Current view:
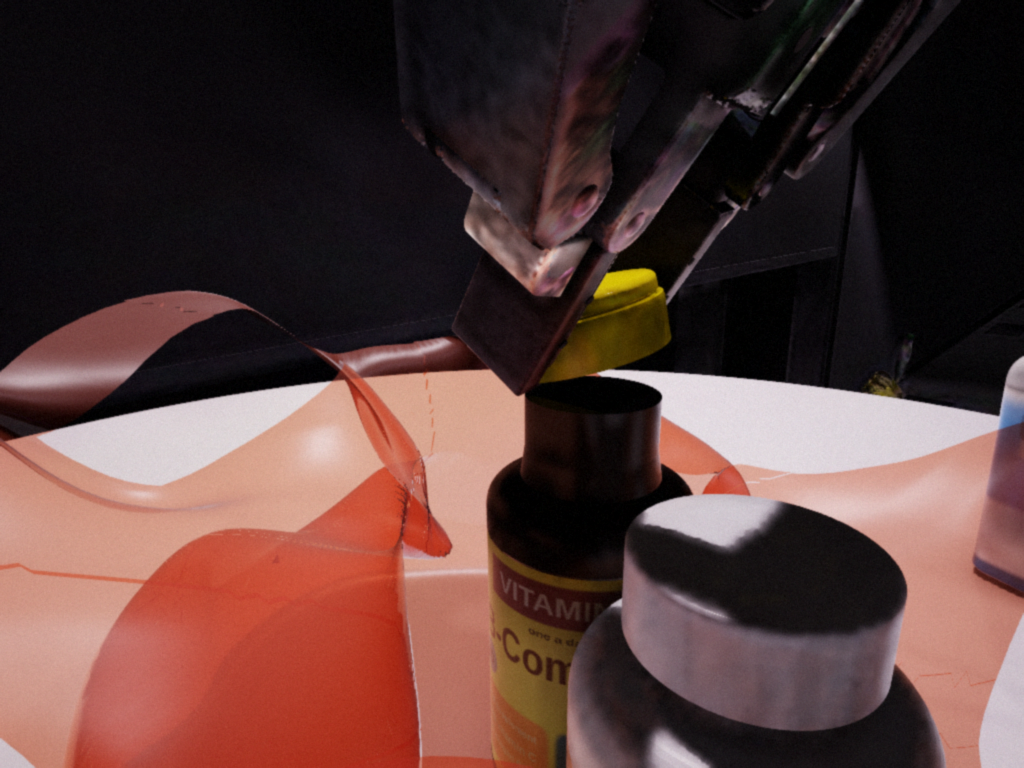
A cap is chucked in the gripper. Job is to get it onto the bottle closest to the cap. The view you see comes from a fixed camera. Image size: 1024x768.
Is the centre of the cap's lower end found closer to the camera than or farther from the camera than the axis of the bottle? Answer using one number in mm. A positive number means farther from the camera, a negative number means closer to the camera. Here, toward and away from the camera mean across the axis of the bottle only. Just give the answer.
+0.6

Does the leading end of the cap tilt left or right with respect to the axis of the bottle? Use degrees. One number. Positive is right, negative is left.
+14.2

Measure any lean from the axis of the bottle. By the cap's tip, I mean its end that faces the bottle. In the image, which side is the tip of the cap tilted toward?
Right
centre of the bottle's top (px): (592, 393)
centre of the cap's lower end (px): (582, 354)
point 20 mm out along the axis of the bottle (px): (594, 306)
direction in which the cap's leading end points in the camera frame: [0.25, 0.94, 0.23]
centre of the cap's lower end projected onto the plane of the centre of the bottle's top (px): (581, 392)
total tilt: 14.2°
